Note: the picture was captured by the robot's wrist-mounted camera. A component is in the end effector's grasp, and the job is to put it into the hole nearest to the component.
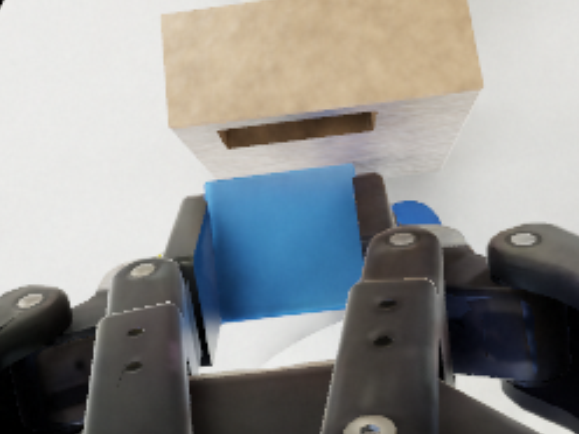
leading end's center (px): x=277, y=176
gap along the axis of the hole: 11.9 mm

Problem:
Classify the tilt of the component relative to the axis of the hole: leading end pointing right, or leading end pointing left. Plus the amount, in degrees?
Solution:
left, 1 degree

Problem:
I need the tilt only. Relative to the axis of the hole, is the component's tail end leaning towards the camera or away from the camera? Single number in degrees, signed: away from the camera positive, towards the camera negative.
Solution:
1

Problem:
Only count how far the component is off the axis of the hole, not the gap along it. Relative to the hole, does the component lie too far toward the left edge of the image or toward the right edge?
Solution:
It lies too far toward the left edge.
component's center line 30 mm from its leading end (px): x=294, y=315
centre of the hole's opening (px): x=298, y=130

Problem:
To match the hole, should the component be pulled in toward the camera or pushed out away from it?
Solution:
Pushed out

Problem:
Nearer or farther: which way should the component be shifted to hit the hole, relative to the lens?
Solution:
Farther
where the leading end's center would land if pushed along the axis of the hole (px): x=272, y=125

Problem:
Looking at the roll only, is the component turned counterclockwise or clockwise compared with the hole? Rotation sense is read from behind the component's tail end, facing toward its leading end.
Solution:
clockwise
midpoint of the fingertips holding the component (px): x=288, y=223
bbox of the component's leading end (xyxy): [201, 161, 354, 191]
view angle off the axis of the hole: 77 degrees

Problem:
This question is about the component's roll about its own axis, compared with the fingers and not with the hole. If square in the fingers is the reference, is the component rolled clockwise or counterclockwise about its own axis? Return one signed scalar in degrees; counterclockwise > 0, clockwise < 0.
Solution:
-6
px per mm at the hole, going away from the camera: 1.0
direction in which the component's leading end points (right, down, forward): [-0.11, -0.95, 0.29]
